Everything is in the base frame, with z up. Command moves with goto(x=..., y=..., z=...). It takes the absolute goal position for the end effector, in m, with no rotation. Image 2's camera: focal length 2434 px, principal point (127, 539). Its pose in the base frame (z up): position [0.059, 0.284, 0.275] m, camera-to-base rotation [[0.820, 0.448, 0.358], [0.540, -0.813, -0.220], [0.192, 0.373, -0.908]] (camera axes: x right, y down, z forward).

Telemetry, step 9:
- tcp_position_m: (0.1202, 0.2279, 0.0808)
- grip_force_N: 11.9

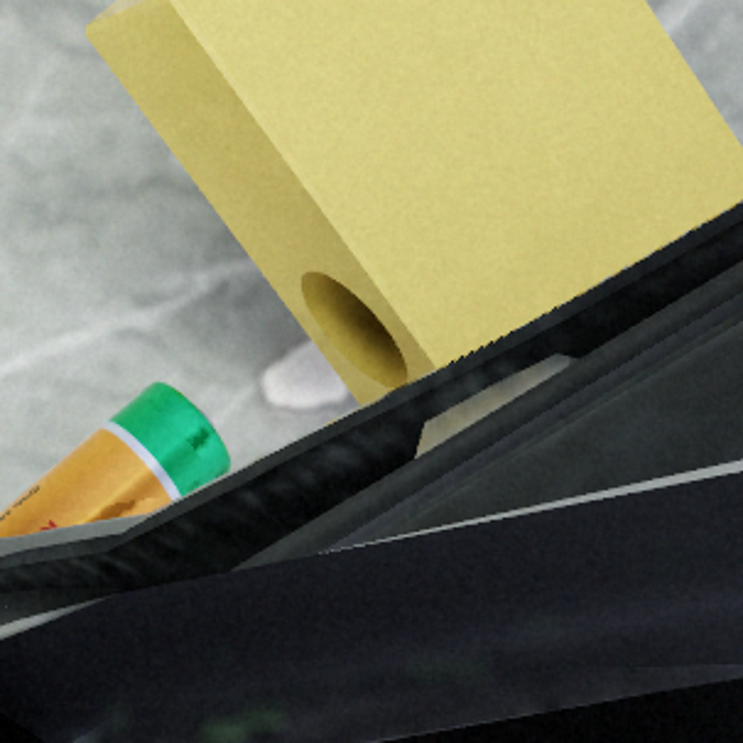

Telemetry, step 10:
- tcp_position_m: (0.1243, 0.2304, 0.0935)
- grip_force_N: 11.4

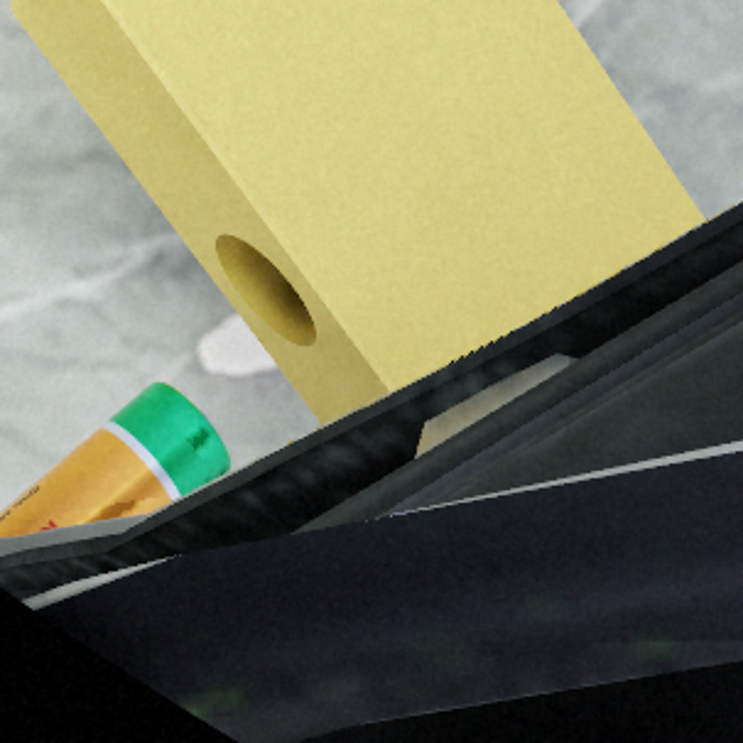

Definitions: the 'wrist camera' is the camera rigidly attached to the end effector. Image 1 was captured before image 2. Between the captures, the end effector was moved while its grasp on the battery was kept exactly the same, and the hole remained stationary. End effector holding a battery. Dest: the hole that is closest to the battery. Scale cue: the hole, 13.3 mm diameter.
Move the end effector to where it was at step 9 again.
goto(x=0.1202, y=0.2279, z=0.0808)
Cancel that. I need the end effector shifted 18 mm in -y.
goto(x=0.1243, y=0.2124, z=0.0935)
